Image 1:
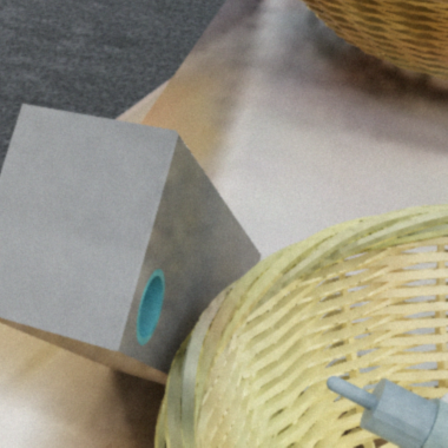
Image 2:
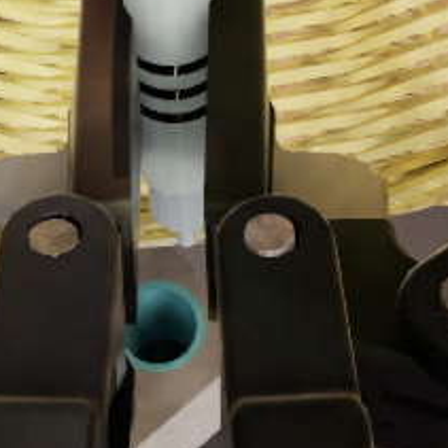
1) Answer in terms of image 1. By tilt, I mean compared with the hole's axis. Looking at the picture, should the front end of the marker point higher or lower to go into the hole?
lower
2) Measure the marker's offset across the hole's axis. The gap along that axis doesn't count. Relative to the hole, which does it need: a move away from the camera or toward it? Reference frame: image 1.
away
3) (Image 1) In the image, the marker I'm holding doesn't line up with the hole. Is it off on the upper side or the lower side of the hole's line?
lower
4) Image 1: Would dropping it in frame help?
No
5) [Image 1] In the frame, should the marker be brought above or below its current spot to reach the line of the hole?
Above
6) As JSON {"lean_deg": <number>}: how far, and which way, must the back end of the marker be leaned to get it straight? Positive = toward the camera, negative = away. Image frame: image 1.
{"lean_deg": 14}
